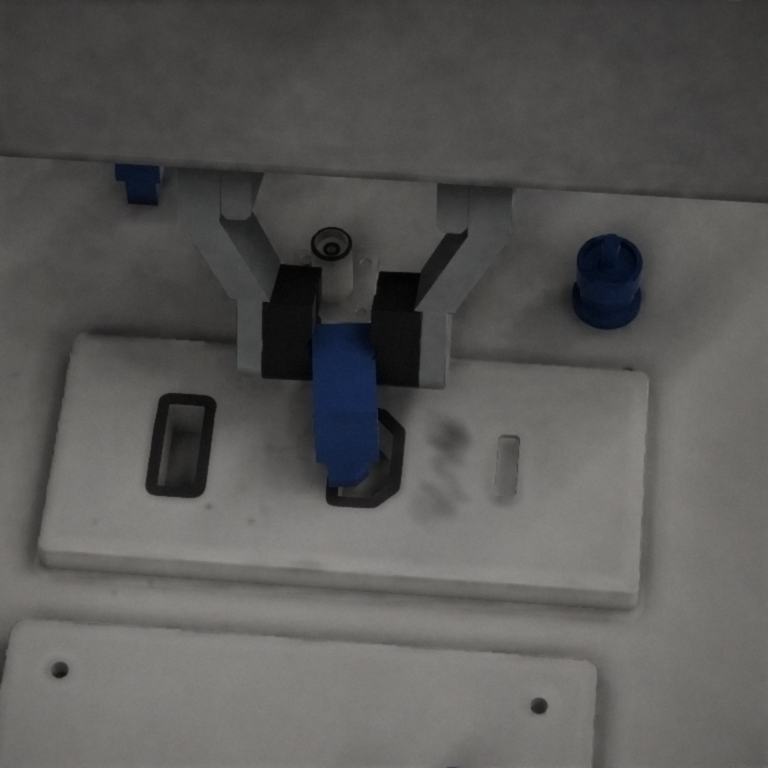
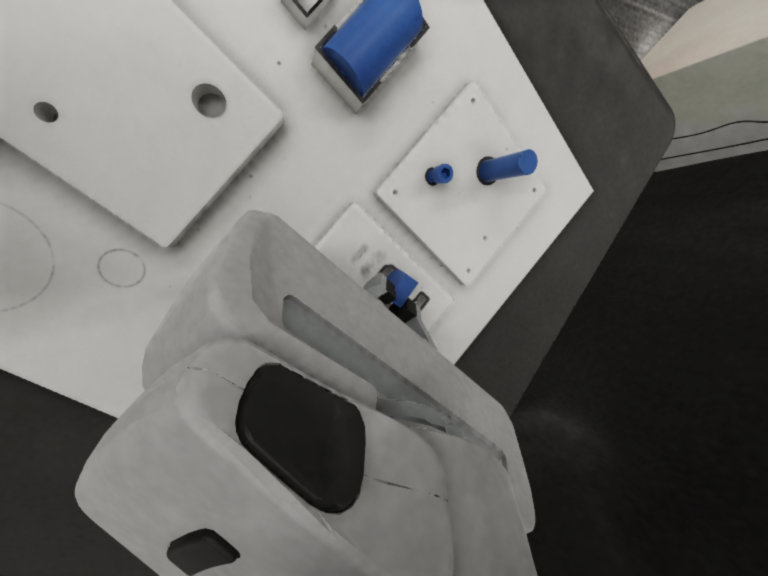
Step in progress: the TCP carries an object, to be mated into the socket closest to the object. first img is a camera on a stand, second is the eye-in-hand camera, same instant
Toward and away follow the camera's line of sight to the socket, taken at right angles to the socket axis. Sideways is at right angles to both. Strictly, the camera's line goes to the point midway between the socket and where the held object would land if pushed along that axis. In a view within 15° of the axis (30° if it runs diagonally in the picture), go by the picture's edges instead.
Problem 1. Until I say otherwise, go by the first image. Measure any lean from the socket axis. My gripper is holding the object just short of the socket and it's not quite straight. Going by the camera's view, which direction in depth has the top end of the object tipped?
Away from the camera
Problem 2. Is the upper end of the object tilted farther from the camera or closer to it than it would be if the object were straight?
farther
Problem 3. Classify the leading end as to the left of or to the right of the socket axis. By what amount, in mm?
3.5 mm left
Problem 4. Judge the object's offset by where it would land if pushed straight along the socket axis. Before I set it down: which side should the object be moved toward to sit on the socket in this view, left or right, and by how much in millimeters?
Right, 3.5 millimeters
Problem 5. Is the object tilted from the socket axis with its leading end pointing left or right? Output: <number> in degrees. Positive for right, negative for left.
0
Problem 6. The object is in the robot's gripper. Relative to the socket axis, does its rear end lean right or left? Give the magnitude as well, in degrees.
0°
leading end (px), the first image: (348, 449)
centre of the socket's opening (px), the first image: (366, 456)
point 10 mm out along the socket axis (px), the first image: (365, 430)
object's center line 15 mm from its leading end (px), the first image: (346, 404)
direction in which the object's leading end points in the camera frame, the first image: [0.01, 0.59, 0.81]
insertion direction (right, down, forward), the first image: [0.01, 0.54, 0.84]
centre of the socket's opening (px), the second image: (385, 278)
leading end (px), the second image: (390, 281)
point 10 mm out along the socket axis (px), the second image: (389, 280)
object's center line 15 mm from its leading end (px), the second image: (397, 286)
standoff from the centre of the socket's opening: 3.4 mm
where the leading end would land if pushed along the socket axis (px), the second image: (388, 280)
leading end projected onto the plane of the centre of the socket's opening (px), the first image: (348, 458)
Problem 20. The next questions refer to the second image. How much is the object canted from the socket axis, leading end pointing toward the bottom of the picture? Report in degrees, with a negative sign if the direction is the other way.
-4
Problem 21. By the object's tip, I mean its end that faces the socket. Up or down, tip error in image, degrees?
Up 4°
